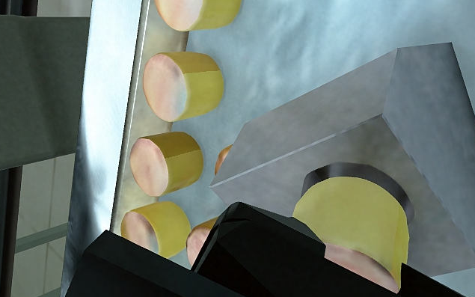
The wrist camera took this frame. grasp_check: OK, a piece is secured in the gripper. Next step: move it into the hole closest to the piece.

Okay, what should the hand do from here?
It's lined up and straight, so guide it straight in.
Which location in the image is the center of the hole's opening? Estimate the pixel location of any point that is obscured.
(355,204)
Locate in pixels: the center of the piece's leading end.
(354,210)
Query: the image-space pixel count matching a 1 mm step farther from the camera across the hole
2.0
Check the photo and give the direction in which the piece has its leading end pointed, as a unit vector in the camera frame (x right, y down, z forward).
[0.24, -0.65, 0.73]
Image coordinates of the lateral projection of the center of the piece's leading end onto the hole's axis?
(354,209)
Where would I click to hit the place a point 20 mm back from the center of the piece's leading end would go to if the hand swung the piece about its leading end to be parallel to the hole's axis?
(343,254)
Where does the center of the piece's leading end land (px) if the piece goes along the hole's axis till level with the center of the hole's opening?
(355,205)
